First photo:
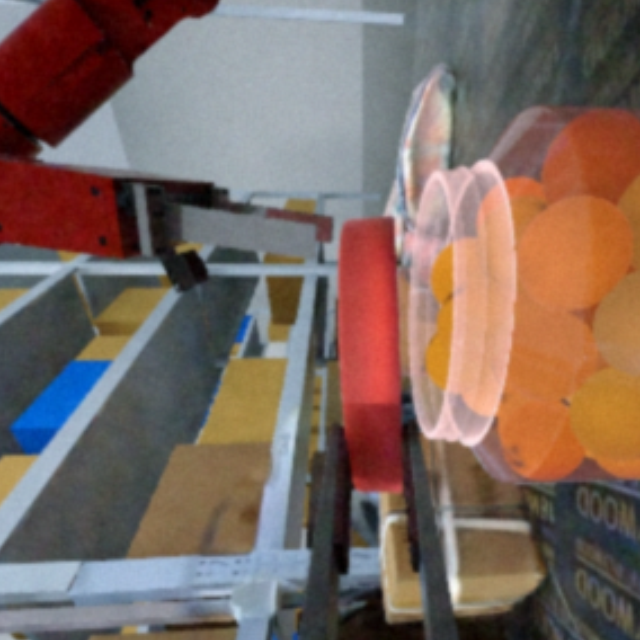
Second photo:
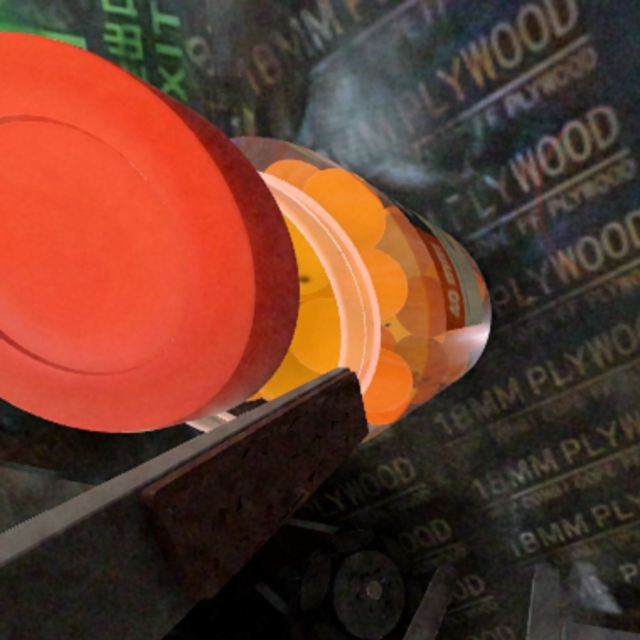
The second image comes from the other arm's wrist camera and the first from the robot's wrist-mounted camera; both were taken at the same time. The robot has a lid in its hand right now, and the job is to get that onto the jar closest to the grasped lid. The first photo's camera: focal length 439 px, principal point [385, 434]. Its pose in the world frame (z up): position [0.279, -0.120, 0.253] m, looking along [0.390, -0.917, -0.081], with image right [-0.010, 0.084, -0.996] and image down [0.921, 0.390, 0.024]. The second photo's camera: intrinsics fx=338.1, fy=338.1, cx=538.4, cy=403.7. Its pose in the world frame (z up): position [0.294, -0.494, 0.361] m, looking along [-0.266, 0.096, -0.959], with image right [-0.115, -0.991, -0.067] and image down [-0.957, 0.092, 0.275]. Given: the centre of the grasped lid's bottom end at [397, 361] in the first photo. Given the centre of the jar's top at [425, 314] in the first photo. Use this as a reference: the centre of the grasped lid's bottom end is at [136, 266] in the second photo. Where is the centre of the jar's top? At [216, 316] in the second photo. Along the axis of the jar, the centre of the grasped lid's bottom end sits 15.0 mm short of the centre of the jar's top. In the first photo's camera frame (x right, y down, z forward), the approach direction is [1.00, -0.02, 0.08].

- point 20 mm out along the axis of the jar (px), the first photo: [385, 314]
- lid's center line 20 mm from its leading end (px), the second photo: [68, 256]
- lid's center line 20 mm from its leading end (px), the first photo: [355, 362]
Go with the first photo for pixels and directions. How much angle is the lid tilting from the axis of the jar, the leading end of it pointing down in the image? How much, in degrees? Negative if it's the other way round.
-2
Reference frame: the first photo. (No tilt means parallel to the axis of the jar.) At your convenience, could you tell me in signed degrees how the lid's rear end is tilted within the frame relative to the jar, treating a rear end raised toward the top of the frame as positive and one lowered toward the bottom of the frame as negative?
-2°
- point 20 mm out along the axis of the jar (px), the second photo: [166, 317]
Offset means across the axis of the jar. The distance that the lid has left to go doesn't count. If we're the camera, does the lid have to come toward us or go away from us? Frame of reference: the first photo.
away from us
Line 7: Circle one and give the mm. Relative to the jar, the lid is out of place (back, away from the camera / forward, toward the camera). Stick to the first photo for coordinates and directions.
Forward, toward the camera, 6.6 mm
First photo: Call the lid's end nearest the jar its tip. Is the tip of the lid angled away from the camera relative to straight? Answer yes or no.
no
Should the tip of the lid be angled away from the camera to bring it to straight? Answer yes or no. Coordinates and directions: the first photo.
yes
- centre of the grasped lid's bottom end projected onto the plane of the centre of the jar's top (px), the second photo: [177, 270]
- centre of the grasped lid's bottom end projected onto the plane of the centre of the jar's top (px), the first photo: [427, 360]
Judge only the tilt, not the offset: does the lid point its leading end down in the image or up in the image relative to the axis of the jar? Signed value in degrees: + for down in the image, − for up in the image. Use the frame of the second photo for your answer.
3
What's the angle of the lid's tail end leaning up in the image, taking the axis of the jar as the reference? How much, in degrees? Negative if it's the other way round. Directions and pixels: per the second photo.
3
